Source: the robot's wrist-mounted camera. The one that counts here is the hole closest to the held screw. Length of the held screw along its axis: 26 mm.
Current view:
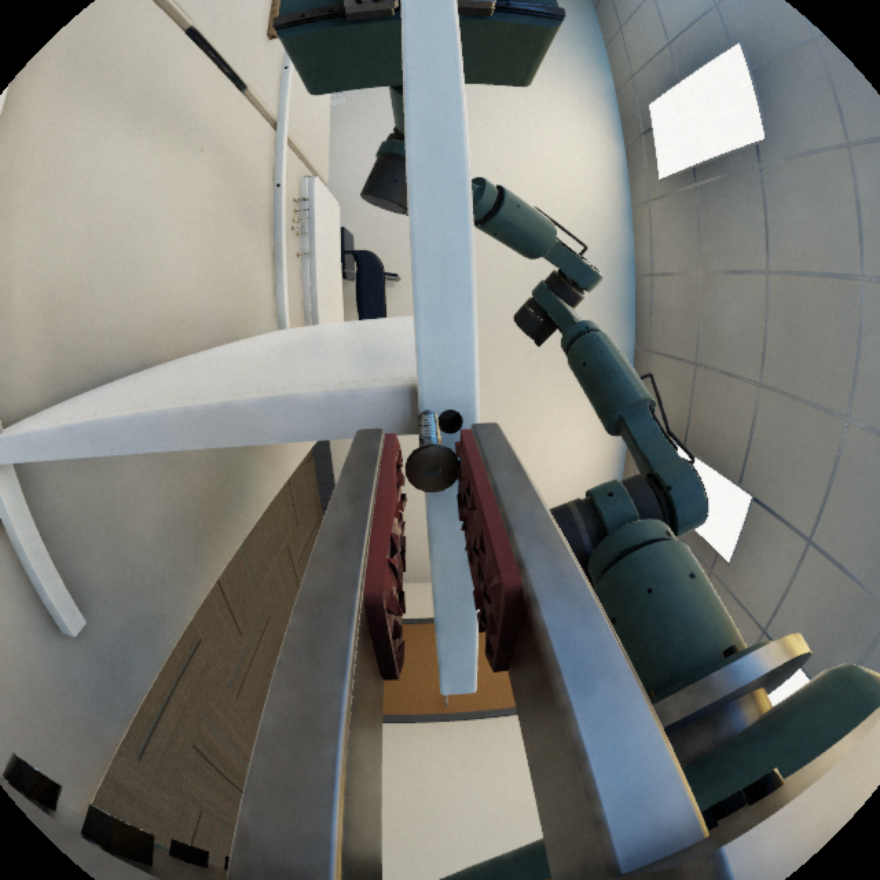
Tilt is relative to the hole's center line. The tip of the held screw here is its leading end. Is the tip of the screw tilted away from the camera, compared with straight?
No
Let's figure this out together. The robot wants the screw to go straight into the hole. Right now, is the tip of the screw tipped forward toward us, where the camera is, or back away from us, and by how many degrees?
Forward toward us, 4.7 degrees.
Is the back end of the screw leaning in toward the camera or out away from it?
away
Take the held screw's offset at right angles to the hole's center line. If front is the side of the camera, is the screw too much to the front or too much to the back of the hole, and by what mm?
Too much to the front, 2.2 mm.
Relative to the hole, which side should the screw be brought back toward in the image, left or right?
Right
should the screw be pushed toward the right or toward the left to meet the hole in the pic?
toward the right
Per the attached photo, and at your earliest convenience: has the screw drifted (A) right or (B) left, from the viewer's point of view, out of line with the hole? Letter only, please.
B
